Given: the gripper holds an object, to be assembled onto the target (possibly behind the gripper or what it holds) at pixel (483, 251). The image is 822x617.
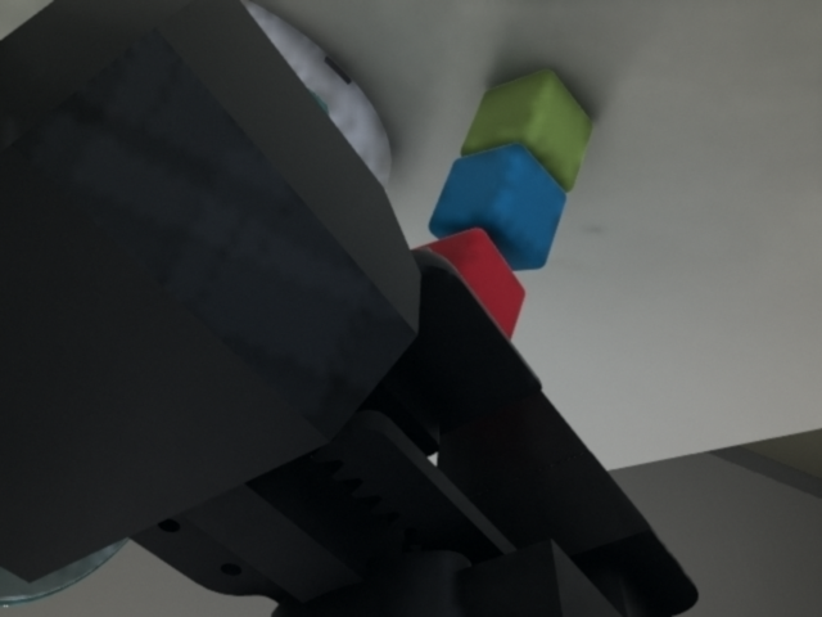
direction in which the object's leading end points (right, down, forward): [0.34, -0.71, 0.62]
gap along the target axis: 9.4 mm
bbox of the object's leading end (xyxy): [404, 222, 529, 309]

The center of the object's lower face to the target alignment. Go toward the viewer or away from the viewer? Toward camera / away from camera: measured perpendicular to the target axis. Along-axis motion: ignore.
away

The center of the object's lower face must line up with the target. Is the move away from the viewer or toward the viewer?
away
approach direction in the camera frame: [0.35, -0.87, 0.34]
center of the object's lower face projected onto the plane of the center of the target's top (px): (477, 239)
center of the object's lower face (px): (466, 269)
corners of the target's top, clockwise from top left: (424, 231), (490, 220), (544, 272), (477, 276)

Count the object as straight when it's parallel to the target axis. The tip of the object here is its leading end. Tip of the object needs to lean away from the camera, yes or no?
No

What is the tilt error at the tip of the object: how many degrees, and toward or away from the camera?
18.7° away from the camera
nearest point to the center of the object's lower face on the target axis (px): (472, 280)
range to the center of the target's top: 18.6 cm

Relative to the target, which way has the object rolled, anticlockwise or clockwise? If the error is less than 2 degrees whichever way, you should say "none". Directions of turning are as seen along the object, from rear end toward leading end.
none
